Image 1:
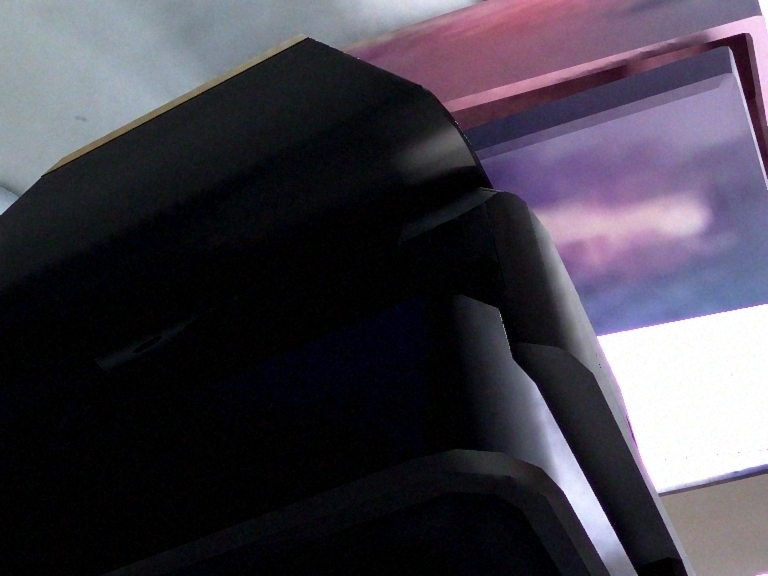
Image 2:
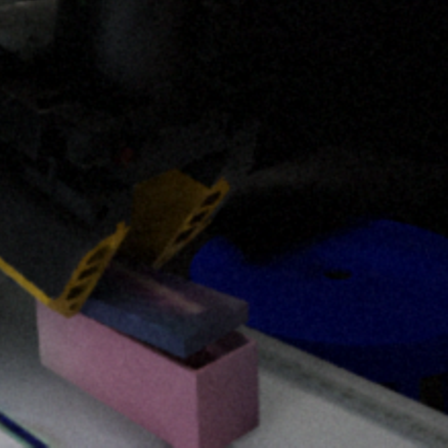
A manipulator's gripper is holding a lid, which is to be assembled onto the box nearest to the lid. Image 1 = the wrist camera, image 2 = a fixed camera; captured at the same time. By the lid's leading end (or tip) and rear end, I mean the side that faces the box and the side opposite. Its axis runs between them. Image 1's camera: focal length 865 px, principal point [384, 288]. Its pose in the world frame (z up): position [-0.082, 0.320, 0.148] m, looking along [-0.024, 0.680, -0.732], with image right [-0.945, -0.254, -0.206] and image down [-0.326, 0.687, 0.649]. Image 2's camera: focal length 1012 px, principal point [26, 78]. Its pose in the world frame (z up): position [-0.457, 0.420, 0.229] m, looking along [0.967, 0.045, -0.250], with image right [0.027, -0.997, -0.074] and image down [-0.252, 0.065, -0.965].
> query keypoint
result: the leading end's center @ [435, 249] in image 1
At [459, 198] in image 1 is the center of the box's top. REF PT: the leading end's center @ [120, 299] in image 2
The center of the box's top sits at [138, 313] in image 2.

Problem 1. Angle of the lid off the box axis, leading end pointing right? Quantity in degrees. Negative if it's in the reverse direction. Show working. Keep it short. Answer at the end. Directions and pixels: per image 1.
Leading end at [435, 249]
10 mm back along its center line: [423, 291]
If it were straight, that would be at [424, 291]
The difference has a component of 0.8 px left
At about 6.7 px/mm, that's 0.8 / 6.7 = 0.1 mm
Its rear end leans asin(0.1 / 10) = 1° that way, so its leading end points right
Answer: 1
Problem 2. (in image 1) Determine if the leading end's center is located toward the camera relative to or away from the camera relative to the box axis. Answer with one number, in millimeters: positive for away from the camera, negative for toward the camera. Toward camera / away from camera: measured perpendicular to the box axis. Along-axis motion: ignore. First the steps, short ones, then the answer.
Image 1: leading end at [435, 249], box at [459, 198]
Image 2: leading end at [120, 299], box at [138, 313]
Let g be the gap along the axis, d the offset away from image 1's camera, and s the offset to the right in image 1
s ≈ -1.7 mm
In image 1 it looks 8.8 mm out along the axis: 0.59 g + 0.81 d + 0.01 s = 8.8
In image 2 it looks 5.4 mm out along the axis: 0.88 g - 0.08 d - 0.46 s = 5.4
Solving: g = 5.8 mm, d = 6.6 mm
Answer: 6.6
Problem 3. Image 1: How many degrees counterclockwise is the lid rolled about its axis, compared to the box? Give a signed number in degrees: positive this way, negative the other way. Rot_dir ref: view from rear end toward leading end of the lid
4
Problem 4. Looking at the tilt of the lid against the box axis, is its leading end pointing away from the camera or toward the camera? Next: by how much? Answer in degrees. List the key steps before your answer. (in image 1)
Leading end at [435, 249]
10 mm back along its center line: [423, 291]
If it were straight, that would be at [424, 291]
The difference has a component of 0.4 px away from the camera
At about 4.94 px/mm, that's 0.4 / 4.94 = 0.1 mm
Its rear end leans asin(0.1 / 10) = 1° that way, so its leading end points toward the camera
Answer: toward, 1 degree
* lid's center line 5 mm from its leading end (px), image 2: [119, 287]
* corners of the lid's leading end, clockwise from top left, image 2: [6, 280], [70, 252], [249, 320], [185, 359]
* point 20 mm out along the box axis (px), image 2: [136, 266]
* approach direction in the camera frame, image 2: [0.07, 0.97, 0.25]
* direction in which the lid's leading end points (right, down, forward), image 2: [0.08, 0.97, 0.24]
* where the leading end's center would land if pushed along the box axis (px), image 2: [121, 312]
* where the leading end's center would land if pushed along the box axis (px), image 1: [440, 227]
